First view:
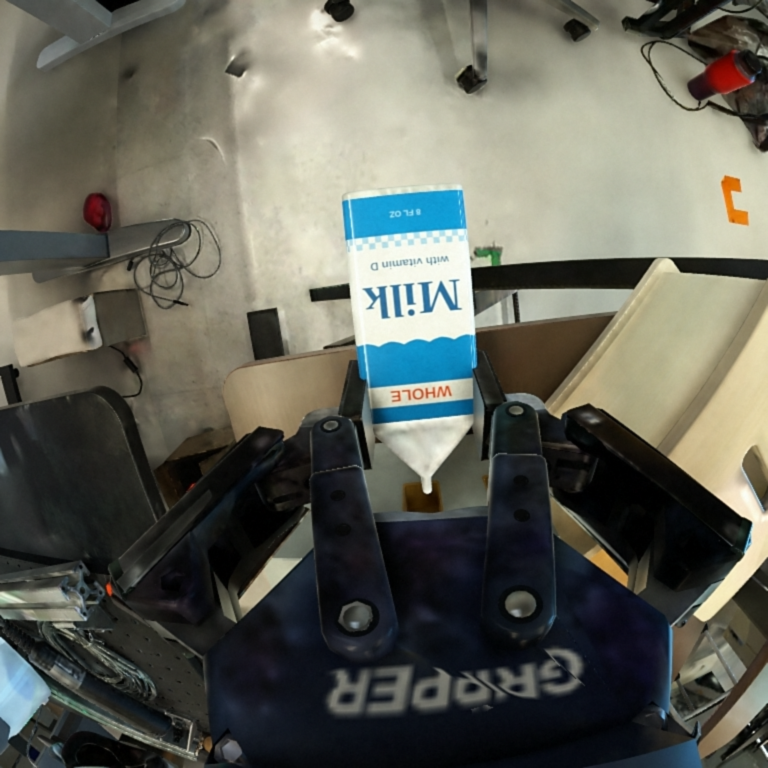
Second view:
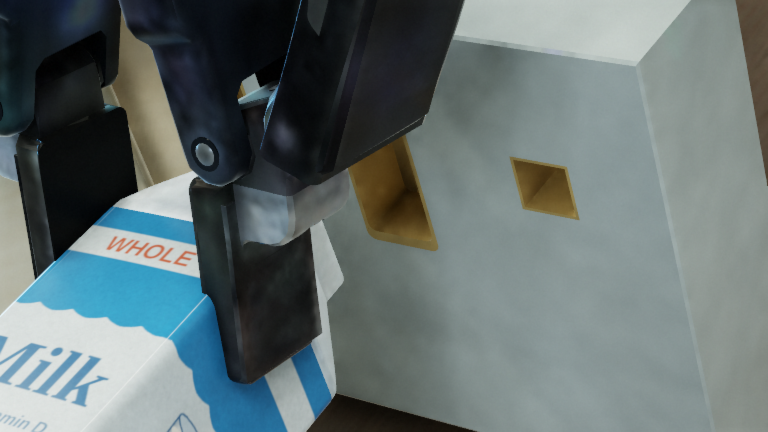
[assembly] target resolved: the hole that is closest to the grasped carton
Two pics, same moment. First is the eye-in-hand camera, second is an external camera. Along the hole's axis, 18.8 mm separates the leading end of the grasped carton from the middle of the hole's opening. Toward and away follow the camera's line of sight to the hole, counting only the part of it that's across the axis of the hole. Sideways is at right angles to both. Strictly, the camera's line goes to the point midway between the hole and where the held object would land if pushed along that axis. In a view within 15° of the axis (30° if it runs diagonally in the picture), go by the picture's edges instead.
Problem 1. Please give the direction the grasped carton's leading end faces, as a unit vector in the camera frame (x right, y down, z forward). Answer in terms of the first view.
[0.10, 0.96, 0.26]
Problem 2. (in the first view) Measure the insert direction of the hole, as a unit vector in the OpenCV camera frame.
[0.12, 0.96, 0.27]
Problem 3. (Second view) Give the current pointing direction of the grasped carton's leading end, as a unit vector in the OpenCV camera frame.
[0.54, -0.61, 0.57]
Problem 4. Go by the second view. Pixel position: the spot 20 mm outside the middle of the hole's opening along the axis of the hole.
[320, 218]
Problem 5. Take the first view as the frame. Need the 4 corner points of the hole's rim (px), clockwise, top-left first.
[404, 485], [437, 482], [444, 533], [404, 536]
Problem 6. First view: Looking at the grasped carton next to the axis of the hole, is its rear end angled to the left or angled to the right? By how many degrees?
1° right
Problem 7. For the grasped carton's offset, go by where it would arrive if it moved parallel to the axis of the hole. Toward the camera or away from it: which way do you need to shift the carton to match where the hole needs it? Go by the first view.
Away
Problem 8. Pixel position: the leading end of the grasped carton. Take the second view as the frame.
[313, 204]
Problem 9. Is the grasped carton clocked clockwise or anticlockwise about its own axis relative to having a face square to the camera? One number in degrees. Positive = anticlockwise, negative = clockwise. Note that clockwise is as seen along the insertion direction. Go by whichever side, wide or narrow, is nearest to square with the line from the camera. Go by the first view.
2
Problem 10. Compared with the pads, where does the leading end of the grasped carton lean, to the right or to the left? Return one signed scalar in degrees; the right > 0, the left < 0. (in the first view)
1
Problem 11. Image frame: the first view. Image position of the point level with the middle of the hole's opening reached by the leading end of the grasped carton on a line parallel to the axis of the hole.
[427, 509]
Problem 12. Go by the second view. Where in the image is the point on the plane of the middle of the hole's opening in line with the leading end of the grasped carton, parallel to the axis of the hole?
[367, 146]
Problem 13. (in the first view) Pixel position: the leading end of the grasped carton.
[423, 471]
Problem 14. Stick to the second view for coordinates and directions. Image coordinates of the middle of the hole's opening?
[377, 156]
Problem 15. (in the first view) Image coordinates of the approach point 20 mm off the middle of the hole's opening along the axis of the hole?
[418, 467]
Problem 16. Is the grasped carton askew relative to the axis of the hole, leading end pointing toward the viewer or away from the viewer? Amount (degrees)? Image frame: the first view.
1° toward
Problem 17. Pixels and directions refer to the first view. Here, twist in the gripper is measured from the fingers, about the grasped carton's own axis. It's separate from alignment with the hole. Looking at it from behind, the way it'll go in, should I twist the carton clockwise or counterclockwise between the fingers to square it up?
clockwise
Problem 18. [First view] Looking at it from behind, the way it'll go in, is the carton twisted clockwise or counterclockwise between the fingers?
counterclockwise
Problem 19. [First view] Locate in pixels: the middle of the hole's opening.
[422, 507]
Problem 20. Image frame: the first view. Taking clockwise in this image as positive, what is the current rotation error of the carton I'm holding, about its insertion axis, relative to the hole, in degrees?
-2°
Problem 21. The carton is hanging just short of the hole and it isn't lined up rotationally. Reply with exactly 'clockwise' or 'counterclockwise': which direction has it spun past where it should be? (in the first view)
counterclockwise
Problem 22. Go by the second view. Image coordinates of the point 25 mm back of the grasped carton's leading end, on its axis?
[235, 288]
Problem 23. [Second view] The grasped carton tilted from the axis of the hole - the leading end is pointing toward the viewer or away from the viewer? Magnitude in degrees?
1° toward
